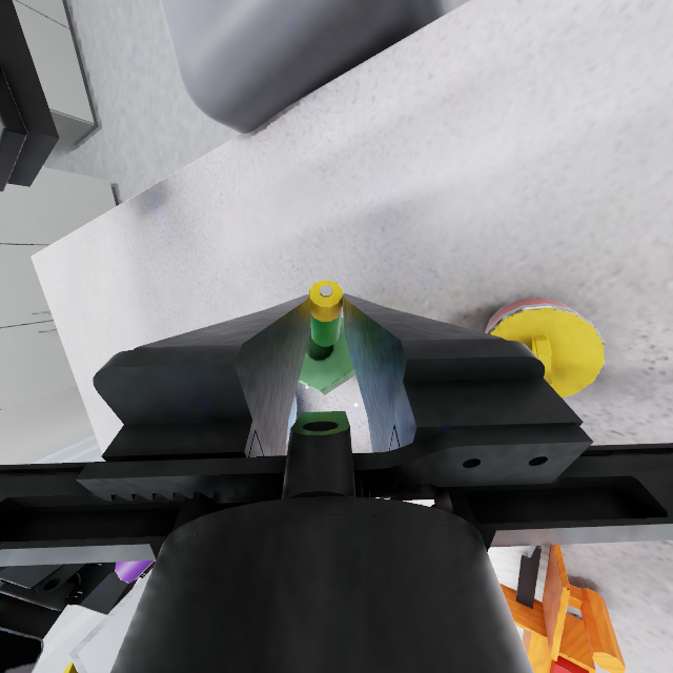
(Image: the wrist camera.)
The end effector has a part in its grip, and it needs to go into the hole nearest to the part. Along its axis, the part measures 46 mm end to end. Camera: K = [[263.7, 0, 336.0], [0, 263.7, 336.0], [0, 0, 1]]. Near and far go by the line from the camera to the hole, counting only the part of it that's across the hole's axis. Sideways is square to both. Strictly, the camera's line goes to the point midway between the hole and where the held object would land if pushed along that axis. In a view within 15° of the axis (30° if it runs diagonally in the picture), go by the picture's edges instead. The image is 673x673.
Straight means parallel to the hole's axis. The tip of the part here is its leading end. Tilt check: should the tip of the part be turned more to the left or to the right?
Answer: right
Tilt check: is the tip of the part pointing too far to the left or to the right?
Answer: left
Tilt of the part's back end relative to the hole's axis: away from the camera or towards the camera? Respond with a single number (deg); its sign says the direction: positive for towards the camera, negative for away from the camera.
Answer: -6
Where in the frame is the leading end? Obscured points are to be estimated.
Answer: (325, 335)
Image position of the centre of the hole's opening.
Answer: (319, 346)
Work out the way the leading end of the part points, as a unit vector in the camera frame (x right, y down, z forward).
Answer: [-0.05, 0.45, 0.89]
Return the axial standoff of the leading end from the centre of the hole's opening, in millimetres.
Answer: 18 mm
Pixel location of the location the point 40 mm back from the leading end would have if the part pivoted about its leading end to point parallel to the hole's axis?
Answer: (316, 308)
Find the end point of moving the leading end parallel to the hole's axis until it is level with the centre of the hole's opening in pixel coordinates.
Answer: (328, 344)
